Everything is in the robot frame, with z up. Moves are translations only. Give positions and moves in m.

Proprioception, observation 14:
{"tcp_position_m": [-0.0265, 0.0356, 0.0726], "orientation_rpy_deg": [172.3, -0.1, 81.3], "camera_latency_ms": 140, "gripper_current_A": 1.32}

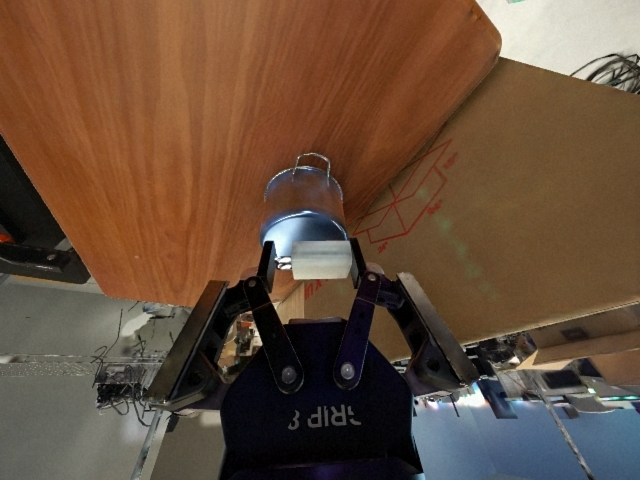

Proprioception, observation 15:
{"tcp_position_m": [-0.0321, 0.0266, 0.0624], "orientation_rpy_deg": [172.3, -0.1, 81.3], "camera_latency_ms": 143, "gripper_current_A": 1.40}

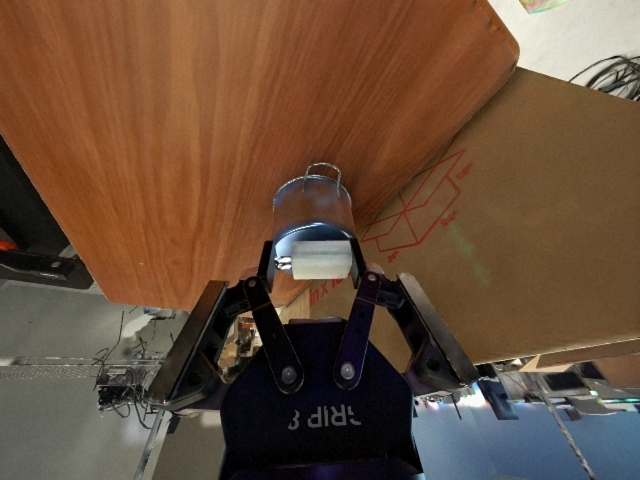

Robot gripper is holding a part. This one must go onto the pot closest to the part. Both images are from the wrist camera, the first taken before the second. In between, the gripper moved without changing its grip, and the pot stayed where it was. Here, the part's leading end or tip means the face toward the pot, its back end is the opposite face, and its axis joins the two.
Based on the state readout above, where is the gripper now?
[-0.0321, 0.0266, 0.0624]
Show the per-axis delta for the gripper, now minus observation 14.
[-0.0056, -0.0090, -0.0102]
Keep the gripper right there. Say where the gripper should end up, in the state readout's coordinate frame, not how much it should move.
[-0.0321, 0.0266, 0.0624]
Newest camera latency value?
143 ms
